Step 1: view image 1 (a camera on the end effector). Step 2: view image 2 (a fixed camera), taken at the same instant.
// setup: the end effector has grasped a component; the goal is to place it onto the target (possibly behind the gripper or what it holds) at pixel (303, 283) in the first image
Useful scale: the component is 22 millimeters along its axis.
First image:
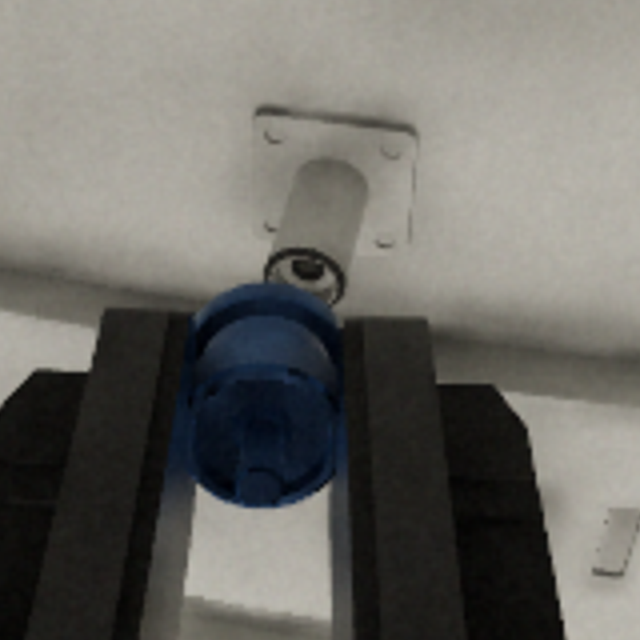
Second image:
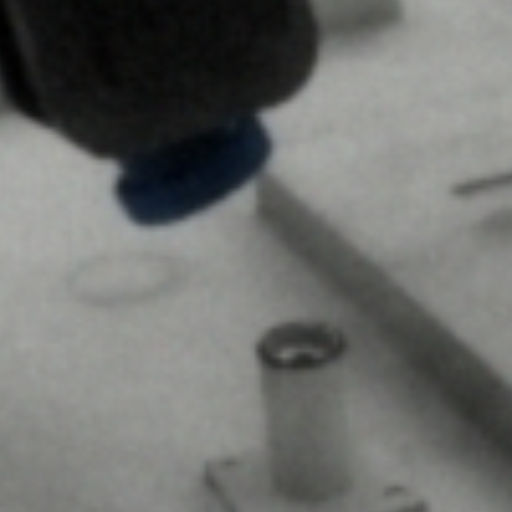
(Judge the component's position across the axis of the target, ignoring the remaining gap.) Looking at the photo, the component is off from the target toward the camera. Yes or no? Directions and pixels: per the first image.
Yes
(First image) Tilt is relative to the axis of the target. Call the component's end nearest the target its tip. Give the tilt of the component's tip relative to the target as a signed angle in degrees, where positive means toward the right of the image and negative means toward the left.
-6°
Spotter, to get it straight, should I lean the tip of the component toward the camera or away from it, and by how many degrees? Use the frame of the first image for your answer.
Toward the camera, 20°
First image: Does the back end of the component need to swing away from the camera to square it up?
Yes
